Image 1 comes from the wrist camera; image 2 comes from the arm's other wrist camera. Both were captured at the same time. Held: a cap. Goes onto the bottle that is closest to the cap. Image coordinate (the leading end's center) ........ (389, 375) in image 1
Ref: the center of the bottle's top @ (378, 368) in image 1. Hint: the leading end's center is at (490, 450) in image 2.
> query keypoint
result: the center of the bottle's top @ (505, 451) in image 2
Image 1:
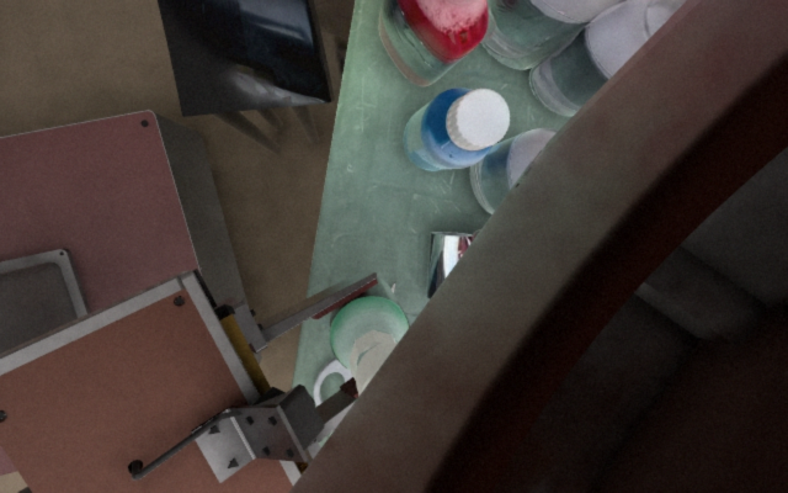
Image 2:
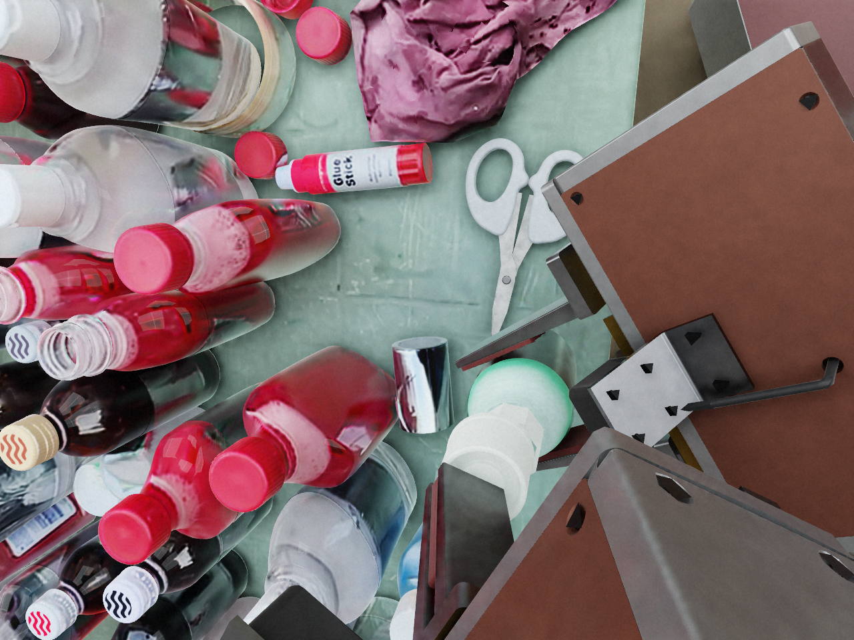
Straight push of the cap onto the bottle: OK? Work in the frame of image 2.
No. Tilt the cap's rear end 3 degrees left and 3 degrees towards the camera, pivoting on its leading end. Move the cap 5.0 mm right. Then push it straight on.
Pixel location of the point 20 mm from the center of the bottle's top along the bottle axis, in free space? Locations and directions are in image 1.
(383, 388)
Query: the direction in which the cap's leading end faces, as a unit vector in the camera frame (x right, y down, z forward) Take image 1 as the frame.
[-0.12, -0.06, 0.99]
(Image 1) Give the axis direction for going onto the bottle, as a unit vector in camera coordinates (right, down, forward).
[-0.14, -0.13, 0.98]
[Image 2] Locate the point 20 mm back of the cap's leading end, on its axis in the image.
(483, 478)
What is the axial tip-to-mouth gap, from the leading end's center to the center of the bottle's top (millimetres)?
3.5 mm
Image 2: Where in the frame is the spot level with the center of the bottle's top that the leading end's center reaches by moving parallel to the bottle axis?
(492, 447)
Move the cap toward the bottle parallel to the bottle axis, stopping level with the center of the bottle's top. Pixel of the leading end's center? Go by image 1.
(388, 371)
